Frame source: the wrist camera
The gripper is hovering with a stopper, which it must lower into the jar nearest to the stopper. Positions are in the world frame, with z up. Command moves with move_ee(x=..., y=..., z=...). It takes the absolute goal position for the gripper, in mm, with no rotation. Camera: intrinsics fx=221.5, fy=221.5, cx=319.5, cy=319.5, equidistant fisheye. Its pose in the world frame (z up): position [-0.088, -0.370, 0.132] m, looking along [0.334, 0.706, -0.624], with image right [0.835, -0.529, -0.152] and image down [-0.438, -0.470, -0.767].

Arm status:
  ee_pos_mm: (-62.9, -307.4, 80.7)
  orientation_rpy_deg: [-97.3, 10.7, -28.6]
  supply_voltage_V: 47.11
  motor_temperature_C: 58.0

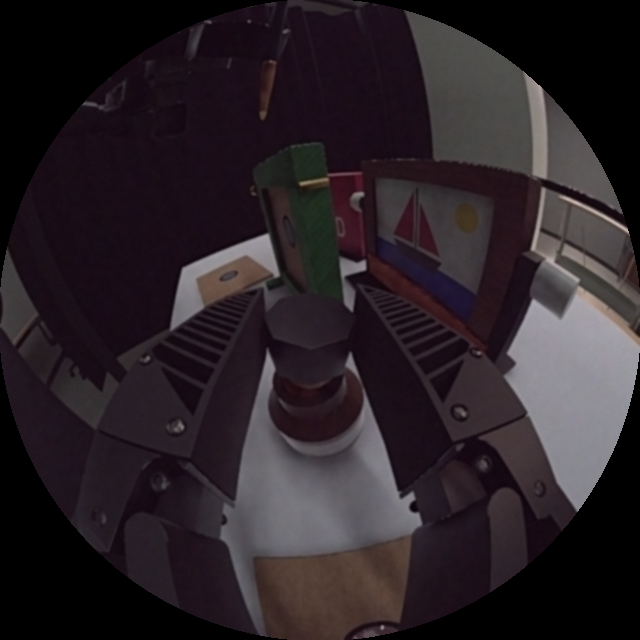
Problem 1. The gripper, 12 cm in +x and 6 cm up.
move_ee(x=57.1, y=-307.4, z=140.7)
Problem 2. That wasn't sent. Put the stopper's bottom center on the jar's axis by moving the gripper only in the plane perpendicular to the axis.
move_ee(x=-63.3, y=-302.9, z=80.7)
